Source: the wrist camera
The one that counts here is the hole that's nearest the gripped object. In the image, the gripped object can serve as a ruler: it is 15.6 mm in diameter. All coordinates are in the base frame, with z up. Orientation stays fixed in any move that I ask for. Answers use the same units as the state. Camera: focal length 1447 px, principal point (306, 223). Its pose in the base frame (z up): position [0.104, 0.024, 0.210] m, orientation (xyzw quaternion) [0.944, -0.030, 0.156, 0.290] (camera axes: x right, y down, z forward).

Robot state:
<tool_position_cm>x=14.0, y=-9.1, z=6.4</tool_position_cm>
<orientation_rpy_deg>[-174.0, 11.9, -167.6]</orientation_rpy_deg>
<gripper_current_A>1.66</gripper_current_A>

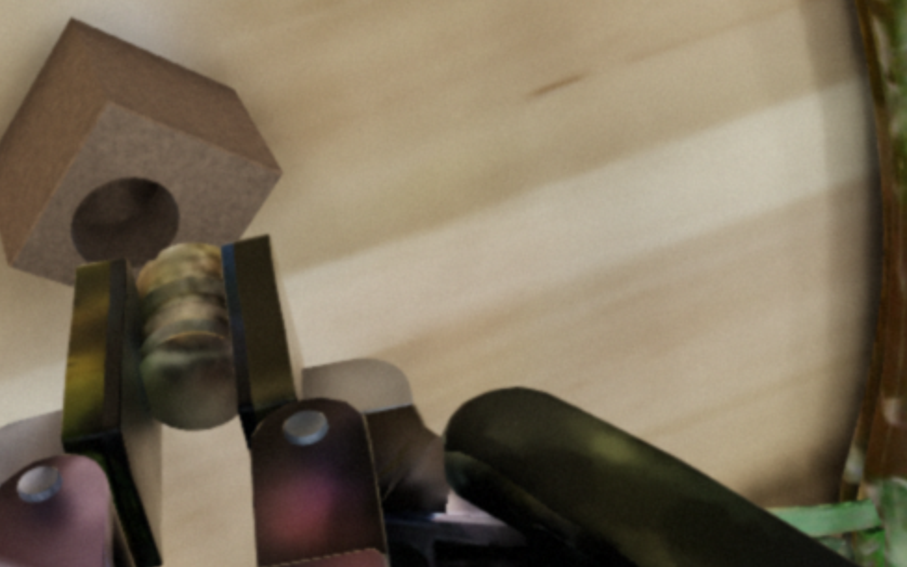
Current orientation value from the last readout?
[-174.0, 11.9, -167.6]
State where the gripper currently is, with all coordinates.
x=14.0, y=-9.1, z=6.4
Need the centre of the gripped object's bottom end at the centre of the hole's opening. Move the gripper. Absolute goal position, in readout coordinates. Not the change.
x=13.7, y=-9.9, z=3.6
